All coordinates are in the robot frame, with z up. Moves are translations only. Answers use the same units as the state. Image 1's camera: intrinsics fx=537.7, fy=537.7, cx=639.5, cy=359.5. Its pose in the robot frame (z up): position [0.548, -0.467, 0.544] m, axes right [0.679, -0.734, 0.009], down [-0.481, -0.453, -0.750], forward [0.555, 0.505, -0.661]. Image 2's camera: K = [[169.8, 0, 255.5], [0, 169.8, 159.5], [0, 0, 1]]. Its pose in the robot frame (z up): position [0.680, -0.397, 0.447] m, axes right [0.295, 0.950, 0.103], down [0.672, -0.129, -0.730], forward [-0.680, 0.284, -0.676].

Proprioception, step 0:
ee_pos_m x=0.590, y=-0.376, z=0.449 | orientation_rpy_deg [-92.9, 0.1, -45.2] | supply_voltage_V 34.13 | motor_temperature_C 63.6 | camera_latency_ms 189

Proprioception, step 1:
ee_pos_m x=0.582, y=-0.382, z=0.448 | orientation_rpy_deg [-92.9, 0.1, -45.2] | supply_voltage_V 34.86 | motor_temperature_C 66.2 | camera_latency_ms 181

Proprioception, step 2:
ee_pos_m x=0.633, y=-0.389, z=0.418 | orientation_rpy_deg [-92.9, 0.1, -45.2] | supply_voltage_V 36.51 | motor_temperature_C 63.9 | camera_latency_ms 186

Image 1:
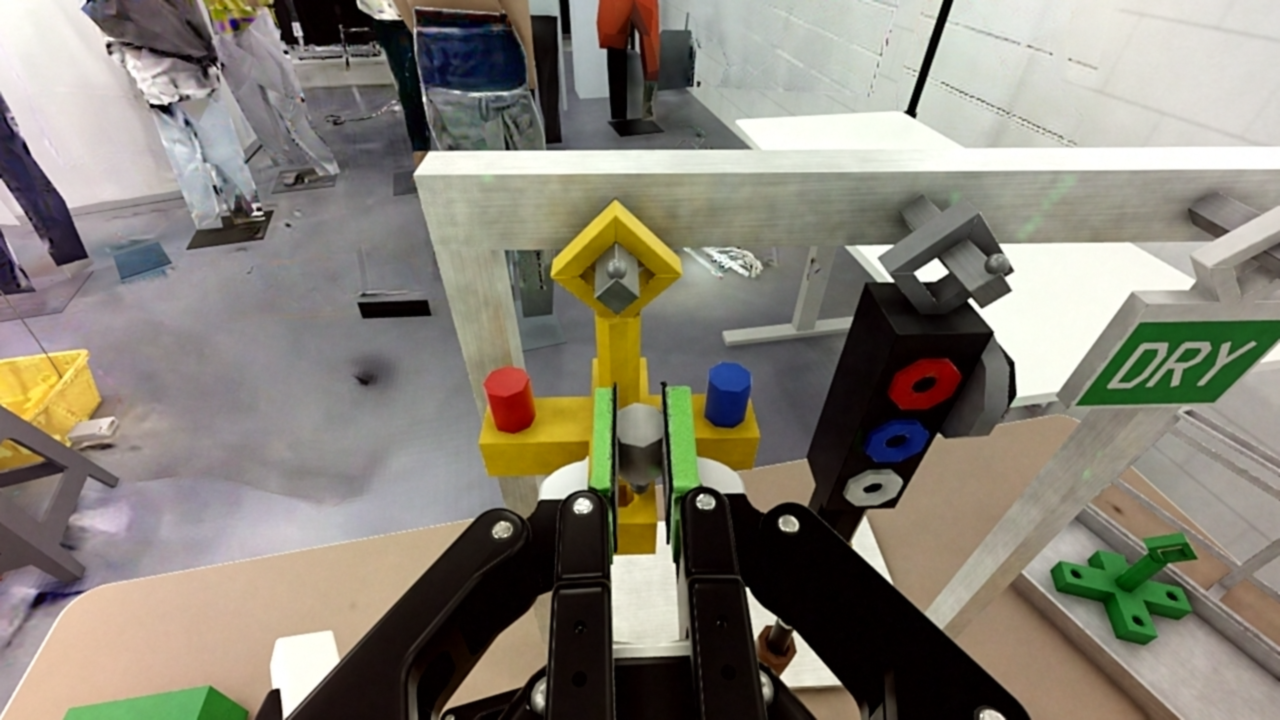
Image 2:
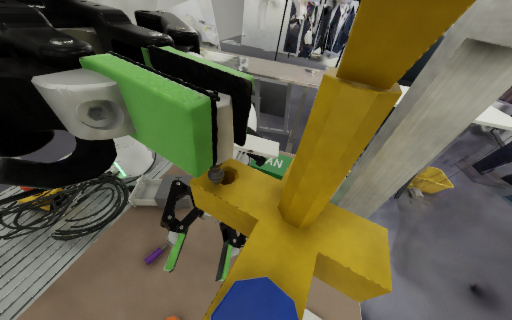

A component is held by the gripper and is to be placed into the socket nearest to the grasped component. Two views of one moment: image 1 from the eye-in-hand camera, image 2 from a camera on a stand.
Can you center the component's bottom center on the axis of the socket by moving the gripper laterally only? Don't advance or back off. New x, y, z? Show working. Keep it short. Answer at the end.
Now at x=0.633, y=-0.389, z=0.418
Move by x=-0.004, y=0.005, z=0.000
x: 0.633 - 0.004 = 0.629
y: -0.389 + 0.005 = -0.384
z: 0.418 + 0.000 = 0.418
So: x=0.629, y=-0.384, z=0.418
